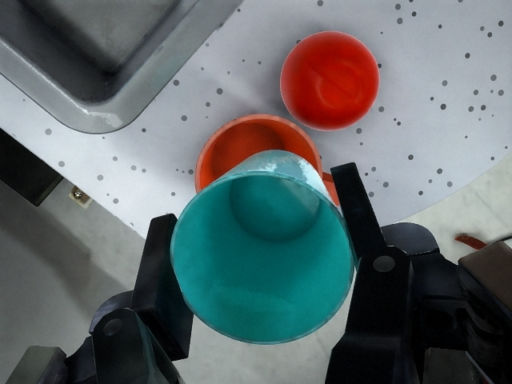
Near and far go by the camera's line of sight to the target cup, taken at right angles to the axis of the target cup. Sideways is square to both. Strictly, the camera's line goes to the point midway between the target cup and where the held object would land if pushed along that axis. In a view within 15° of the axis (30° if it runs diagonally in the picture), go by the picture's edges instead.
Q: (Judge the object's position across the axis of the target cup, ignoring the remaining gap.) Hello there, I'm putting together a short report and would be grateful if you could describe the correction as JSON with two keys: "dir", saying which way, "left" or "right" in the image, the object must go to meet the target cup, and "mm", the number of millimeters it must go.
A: {"dir": "left", "mm": 1.9}
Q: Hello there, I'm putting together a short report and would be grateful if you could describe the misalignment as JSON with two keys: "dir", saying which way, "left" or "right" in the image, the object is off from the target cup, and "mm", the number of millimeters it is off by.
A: {"dir": "right", "mm": 1.9}
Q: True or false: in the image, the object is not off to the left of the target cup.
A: True
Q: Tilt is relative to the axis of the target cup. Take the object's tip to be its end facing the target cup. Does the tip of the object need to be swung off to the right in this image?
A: No.
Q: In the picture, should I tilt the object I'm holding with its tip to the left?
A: Yes
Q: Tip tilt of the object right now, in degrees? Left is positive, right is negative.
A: -11°
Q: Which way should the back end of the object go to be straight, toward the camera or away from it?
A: Away from the camera, by 8°.
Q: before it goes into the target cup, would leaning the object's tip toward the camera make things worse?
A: no
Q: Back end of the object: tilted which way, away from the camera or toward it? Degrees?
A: Toward the camera, 8°
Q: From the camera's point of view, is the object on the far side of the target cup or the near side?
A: The near side
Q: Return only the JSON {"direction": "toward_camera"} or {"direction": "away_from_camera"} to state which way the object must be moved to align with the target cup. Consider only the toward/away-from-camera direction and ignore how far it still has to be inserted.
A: {"direction": "away_from_camera"}
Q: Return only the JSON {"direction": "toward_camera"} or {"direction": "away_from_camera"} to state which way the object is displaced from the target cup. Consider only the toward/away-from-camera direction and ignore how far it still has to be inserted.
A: {"direction": "toward_camera"}
